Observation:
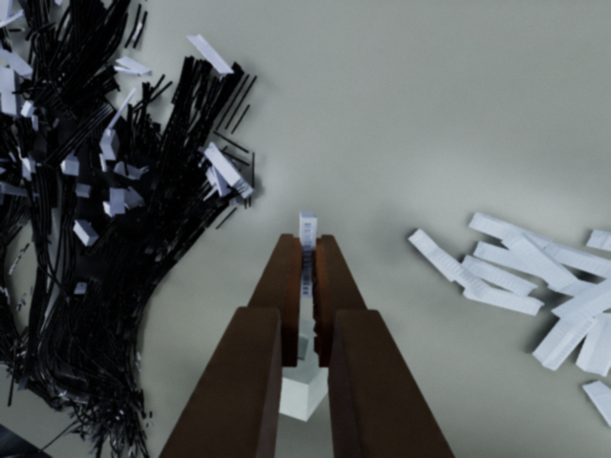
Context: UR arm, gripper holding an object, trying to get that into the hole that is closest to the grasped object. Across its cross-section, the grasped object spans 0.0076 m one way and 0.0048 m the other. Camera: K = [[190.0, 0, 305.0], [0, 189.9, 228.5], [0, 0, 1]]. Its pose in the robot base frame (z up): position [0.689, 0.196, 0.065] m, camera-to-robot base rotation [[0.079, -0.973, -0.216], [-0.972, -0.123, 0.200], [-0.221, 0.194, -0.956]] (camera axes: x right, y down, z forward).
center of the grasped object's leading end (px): [305, 290]

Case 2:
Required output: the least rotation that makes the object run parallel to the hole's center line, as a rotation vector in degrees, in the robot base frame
[0, -1, 0]
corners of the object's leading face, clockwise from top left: [298, 284], [310, 284], [312, 298], [299, 298]

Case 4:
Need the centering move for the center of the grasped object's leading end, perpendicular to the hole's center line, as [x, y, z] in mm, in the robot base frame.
[0.0, 2.6, 0.1]
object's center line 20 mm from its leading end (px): [307, 244]
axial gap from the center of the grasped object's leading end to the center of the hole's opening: 33.0 mm
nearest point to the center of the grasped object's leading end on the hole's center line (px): [298, 289]

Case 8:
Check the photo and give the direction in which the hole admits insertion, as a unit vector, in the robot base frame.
[-0.97, 0.00, -0.23]
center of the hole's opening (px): [297, 345]

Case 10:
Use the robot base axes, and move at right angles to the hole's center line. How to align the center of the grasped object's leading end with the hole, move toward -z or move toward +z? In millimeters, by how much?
0.1 mm +z

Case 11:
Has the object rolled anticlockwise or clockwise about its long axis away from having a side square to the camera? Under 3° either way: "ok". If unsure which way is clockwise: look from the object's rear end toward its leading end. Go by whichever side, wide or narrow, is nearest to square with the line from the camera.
anticlockwise

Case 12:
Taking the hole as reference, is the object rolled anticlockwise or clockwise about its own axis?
anticlockwise

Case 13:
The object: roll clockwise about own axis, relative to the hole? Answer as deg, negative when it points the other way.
-18
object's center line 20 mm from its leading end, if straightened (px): [306, 245]

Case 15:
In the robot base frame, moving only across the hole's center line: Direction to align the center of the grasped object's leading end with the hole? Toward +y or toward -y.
+y

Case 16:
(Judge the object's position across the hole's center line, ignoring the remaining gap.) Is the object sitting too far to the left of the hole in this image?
No

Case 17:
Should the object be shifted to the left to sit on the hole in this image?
Yes
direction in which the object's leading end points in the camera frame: [-0.03, 0.91, 0.41]
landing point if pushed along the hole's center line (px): [303, 346]
